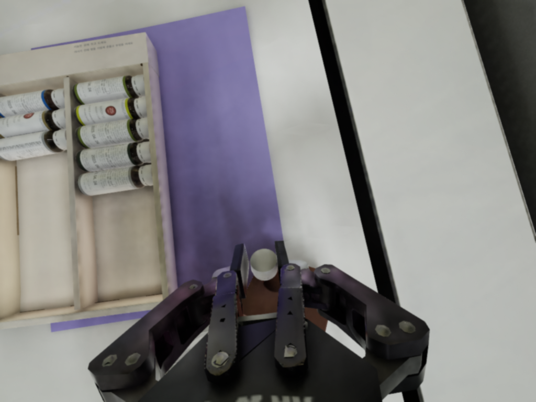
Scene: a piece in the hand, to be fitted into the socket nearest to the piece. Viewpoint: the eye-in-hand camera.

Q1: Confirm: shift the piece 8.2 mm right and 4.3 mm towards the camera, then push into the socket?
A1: Yes. It's already straight, so go ahead.
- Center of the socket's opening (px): [276, 278]
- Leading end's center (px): [265, 269]
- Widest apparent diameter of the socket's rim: 28 px
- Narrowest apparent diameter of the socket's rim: 25 px
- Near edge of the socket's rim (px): [278, 291]
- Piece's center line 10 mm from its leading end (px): [264, 262]
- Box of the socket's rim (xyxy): [262, 266, 290, 291]
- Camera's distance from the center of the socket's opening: 21.0 cm
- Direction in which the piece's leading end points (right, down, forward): [0.08, 0.73, 0.68]
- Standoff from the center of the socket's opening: 9.8 mm
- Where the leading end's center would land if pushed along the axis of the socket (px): [266, 275]
